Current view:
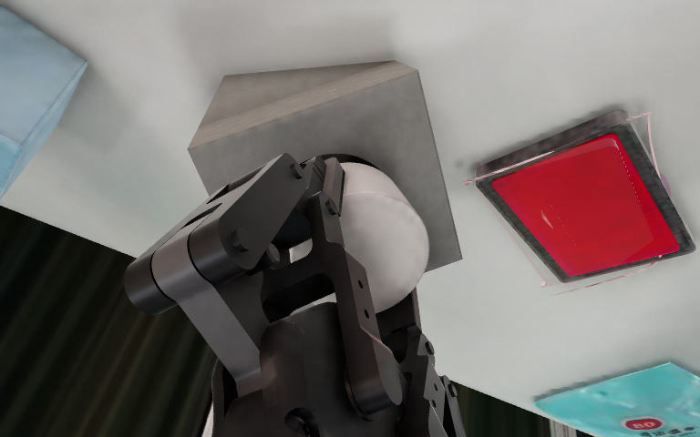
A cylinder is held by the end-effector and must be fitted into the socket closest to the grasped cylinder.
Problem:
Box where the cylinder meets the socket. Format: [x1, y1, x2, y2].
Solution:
[230, 90, 470, 330]
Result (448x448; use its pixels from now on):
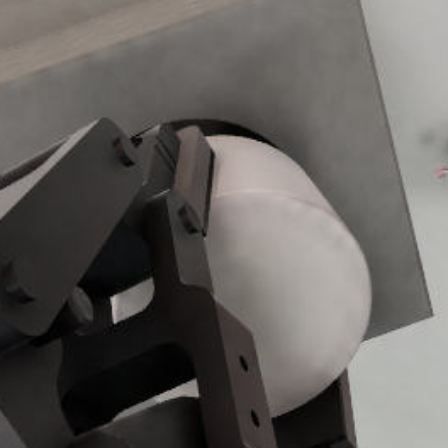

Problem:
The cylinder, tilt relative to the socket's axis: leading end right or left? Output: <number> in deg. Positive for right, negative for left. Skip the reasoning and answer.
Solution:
-1

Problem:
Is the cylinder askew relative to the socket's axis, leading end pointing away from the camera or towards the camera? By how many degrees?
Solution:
towards, 1 deg

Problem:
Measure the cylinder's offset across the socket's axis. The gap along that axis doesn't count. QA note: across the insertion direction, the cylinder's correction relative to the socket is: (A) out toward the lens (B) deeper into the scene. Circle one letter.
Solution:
A

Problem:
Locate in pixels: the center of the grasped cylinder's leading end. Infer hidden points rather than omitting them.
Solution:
(216, 242)

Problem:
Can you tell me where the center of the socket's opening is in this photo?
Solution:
(194, 236)

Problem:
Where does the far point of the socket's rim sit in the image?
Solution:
(231, 334)

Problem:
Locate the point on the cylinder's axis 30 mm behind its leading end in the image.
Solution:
(240, 299)

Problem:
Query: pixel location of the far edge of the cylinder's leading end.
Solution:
(249, 332)

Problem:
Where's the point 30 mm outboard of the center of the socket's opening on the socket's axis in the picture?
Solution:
(213, 291)

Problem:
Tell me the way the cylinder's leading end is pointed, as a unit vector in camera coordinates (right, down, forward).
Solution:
[-0.18, -0.40, 0.90]

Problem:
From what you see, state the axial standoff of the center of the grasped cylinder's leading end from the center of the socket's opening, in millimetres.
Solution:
3.3 mm

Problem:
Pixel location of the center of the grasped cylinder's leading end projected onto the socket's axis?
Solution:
(196, 242)

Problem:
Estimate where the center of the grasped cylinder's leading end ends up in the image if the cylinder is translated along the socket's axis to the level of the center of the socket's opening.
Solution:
(214, 236)

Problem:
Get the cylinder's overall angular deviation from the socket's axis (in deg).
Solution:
1 deg
